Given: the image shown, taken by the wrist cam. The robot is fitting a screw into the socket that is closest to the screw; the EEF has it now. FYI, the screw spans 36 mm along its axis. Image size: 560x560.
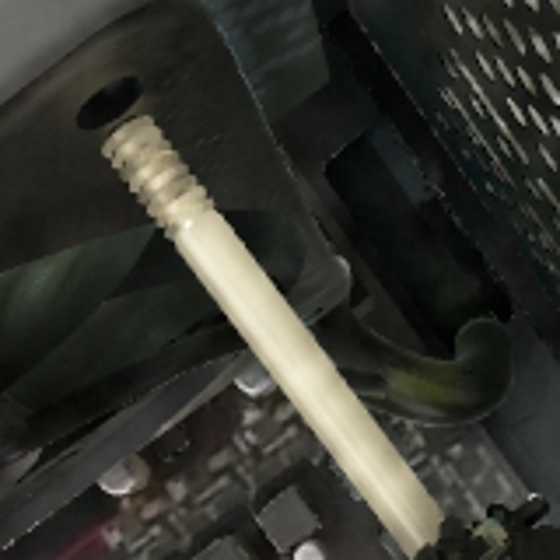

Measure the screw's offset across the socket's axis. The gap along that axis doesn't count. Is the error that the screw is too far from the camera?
Yes
